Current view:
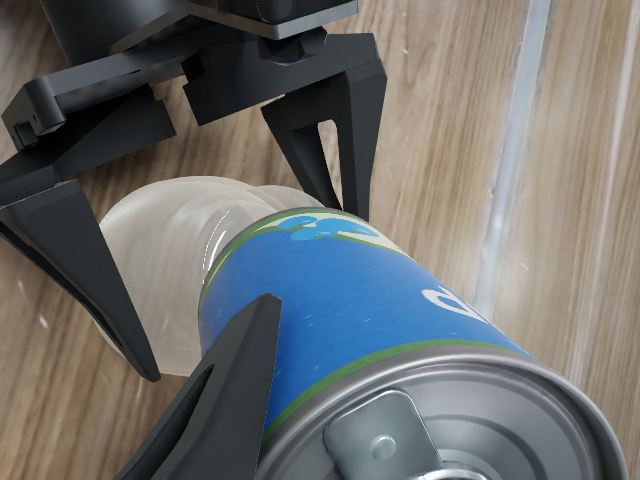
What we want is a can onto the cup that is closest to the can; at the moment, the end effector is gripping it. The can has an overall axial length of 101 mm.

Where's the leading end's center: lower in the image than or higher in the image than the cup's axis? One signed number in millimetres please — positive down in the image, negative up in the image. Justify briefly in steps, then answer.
Leading end at [307, 311], cup at [281, 274]
Gap along the axis ≈ 27.7 mm
Pushed straight on, it lands at [268, 308]
Its miss has a component of 34.7 px down in the image
Scale that way ≈ 2.97 px/mm
Offset = 34.7 / 2.97 = 11.7 mm
=> 11.7

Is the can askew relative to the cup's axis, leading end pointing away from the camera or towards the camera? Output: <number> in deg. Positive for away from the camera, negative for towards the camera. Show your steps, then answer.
Leading end at [307, 311]
50 mm back along its center line: [350, 391]
If it were straight, that would be at [409, 321]
The difference has a component of 46.3 px towards the camera
At about 3.63 px/mm, that's 46.3 / 3.63 = 12.8 mm
Its rear end leans asin(12.8 / 50) = 15° that way, so its leading end points away from the camera
=> 15

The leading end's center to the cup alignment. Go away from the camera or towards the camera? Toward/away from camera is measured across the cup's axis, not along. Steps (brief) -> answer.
Leading end at [307, 311], cup at [281, 274]
Gap along the axis ≈ 27.7 mm
Pushed straight on, it lands at [268, 308]
Its miss has a component of 12.1 px towards the camera
Scale that way ≈ 2.68 px/mm
Offset = 12.1 / 2.68 = 4.5 mm
=> Away

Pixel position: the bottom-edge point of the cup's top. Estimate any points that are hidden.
[278, 362]

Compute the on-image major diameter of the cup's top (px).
173

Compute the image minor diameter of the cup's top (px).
156

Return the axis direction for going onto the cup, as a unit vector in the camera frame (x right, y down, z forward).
[-0.49, 0.05, 0.87]

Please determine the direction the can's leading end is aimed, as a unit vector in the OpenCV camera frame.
[-0.21, -0.26, 0.94]

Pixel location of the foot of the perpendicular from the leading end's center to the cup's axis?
[321, 273]

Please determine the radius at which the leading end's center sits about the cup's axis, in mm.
12.5
